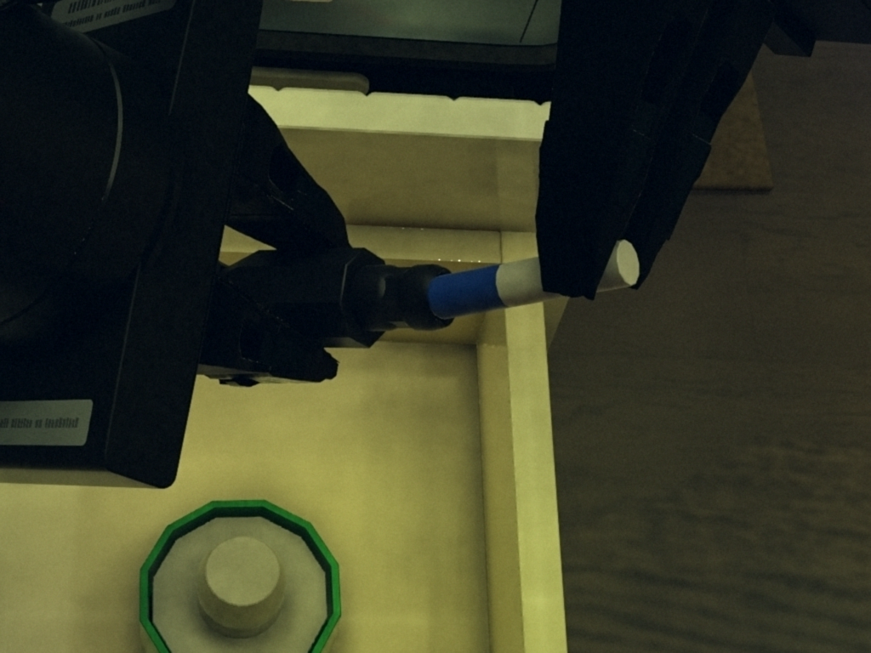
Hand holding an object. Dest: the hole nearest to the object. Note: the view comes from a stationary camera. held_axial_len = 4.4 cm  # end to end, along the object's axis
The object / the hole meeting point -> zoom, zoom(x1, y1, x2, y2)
zoom(340, 160, 570, 390)
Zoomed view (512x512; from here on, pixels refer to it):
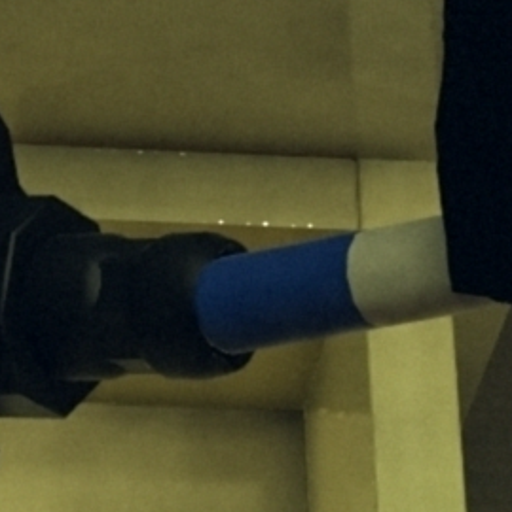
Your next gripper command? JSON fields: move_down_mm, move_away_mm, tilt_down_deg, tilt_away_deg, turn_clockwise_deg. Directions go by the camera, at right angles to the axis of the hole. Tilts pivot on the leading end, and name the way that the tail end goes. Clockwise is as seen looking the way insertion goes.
{"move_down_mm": -0.1, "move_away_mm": 7.2, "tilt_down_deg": 9, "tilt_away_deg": 4, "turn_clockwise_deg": 0}
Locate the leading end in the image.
(216, 307)
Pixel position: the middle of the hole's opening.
(232, 306)
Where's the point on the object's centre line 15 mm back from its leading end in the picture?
(355, 282)
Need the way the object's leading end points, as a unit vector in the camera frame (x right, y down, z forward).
[-0.82, 0.14, 0.55]
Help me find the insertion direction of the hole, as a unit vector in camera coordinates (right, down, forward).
[-0.87, 0.00, 0.50]
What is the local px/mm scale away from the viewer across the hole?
5.3
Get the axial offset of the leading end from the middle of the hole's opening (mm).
2 mm
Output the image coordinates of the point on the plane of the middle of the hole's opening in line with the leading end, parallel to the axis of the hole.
(194, 307)
